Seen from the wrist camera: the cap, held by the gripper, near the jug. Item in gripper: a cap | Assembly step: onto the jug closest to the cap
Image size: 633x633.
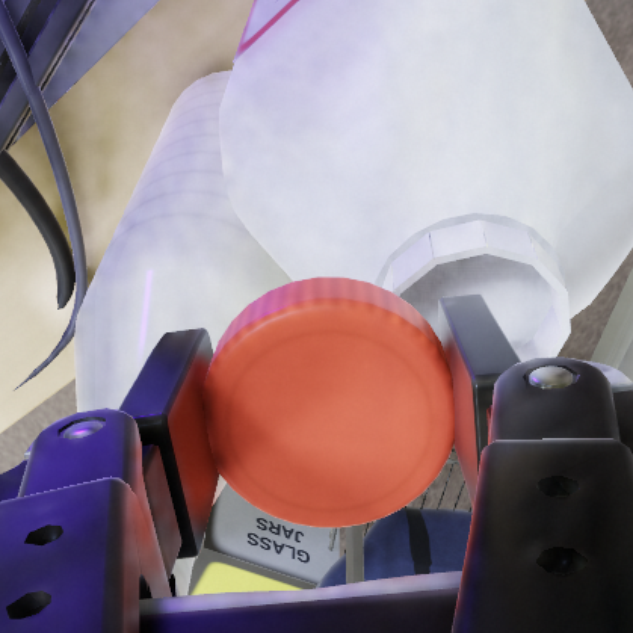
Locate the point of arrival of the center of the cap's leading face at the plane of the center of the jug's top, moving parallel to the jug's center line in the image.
x=329, y=335
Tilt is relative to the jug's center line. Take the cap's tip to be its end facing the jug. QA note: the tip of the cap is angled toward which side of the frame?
Left
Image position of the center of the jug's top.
x=473, y=331
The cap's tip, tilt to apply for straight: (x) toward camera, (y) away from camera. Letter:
x
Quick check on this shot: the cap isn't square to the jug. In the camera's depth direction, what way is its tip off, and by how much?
Away from the camera, 13°
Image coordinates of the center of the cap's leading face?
x=329, y=389
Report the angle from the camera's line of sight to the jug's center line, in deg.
37°
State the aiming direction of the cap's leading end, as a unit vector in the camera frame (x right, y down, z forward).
[0.02, -0.48, 0.88]
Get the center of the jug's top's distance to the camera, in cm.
14.1 cm
